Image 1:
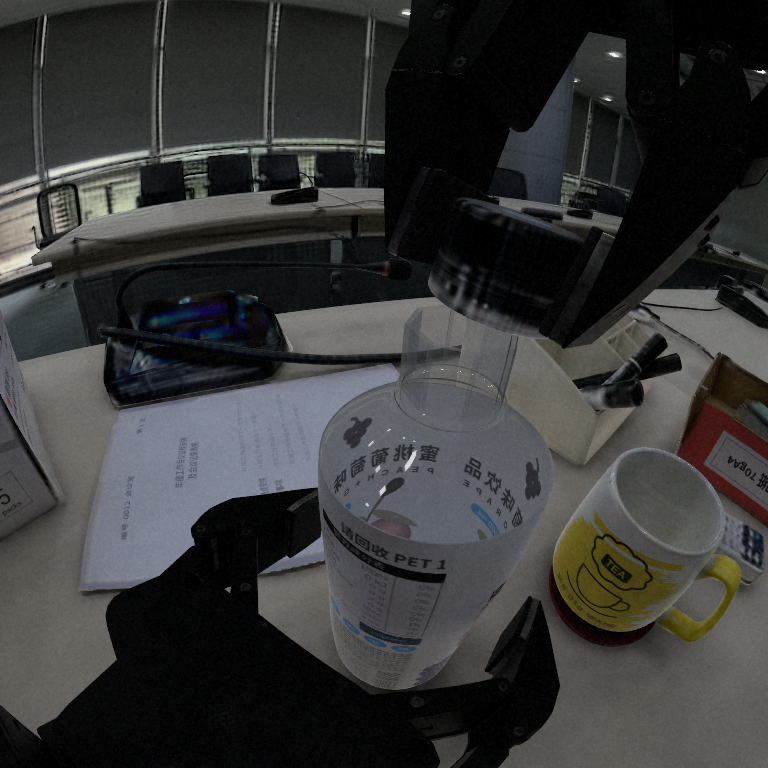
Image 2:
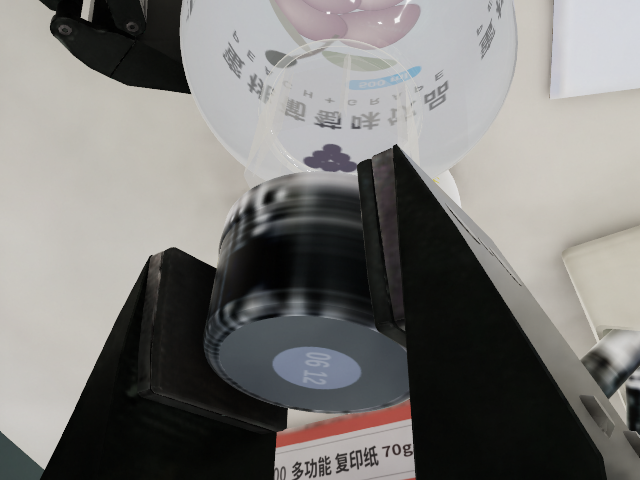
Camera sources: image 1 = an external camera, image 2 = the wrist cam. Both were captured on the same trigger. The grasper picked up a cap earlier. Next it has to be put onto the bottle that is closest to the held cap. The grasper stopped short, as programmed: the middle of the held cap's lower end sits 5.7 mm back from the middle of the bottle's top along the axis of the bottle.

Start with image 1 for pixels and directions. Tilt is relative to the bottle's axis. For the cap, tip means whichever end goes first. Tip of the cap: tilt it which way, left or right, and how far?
8° to the right

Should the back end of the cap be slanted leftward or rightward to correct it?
It should be slanted leftward.

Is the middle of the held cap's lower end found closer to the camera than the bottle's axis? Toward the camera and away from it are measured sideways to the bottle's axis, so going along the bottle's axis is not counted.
no

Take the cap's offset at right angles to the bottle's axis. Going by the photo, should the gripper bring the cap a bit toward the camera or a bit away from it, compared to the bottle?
A bit toward the camera, 2.8 mm.
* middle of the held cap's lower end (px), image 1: (496, 304)
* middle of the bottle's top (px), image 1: (463, 326)
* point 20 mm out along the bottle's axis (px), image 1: (477, 238)
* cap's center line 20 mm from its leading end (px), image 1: (525, 218)
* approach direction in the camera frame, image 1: [-0.06, 0.83, 0.55]
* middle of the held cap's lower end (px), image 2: (329, 246)
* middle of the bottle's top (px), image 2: (332, 185)
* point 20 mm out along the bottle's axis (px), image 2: (323, 284)
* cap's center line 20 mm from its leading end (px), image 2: (315, 367)
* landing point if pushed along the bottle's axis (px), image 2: (332, 221)
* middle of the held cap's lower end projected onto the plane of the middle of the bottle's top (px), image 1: (492, 327)
